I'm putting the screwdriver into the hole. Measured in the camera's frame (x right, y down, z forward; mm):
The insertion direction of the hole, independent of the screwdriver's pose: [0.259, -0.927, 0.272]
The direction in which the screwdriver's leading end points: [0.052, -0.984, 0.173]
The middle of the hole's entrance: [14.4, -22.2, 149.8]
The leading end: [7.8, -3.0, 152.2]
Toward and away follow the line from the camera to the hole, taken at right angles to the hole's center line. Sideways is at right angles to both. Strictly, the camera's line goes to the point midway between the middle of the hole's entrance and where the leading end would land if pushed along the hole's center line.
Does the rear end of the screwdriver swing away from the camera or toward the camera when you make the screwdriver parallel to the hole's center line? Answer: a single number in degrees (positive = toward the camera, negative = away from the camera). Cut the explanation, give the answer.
6

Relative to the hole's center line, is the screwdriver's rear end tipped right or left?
right

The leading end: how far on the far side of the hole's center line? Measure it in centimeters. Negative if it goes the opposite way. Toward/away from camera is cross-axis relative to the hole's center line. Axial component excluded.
0.8

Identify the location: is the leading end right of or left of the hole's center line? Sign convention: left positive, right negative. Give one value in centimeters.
0.2
